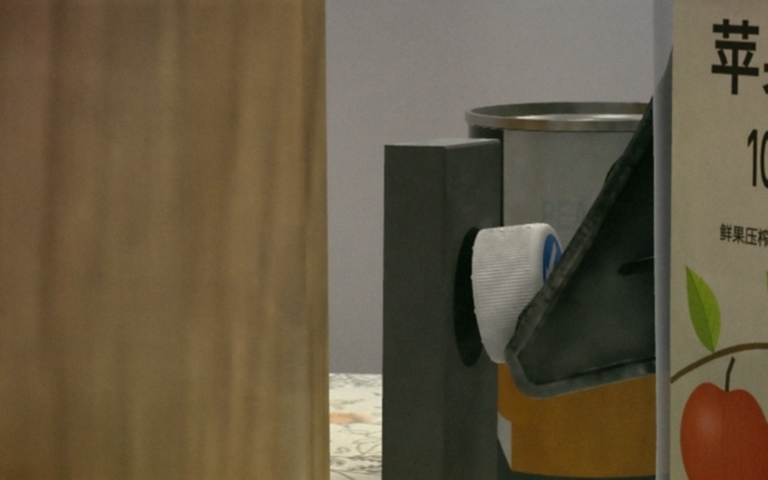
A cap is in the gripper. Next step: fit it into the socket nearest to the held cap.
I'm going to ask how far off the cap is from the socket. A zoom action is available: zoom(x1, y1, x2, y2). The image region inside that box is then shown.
zoom(390, 190, 620, 420)
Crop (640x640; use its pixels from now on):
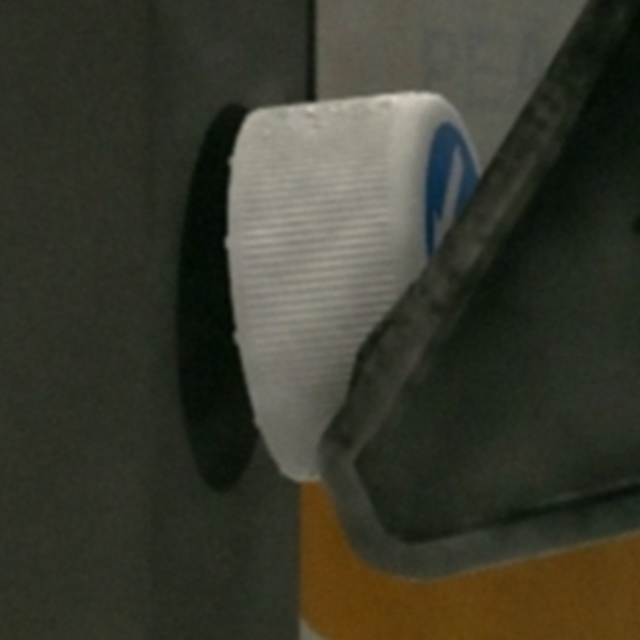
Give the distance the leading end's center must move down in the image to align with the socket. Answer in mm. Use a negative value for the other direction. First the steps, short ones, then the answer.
Leading end at (276, 295), socket at (228, 297)
Gap along the axis ≈ 4.0 mm
Pushed straight in, it lands at (227, 293)
Its miss has a component of 3.8 px up in the image
Scale that way ≈ 12.41 px/mm
Offset = 3.8 / 12.41 = 0.3 mm
Answer: 0.3
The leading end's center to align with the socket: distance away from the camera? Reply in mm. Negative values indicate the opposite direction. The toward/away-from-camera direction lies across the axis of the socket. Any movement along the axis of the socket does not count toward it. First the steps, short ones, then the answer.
Leading end at (276, 295), socket at (228, 297)
Gap along the axis ≈ 4.0 mm
Pushed straight in, it lands at (227, 293)
Its miss has a component of 1.0 px closer to the camera
Scale that way ≈ 3.21 px/mm
Offset = 1.0 / 3.21 = 0.3 mm
Answer: 0.3
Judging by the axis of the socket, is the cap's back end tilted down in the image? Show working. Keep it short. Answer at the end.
Leading end at (276, 295)
10 mm back along its center line: (396, 282)
If it were straight, that would be at (397, 300)
The difference has a component of 17.9 px up in the image
At about 12.5 px/mm, that's 17.9 / 12.5 = 1.4 mm
Its back end leans asin(1.4 / 10) = 8° that way, so its leading end points down in the image
Answer: no
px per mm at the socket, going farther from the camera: 3.2
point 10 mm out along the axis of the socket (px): (349, 302)
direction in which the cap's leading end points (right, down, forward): [-0.95, 0.11, 0.28]
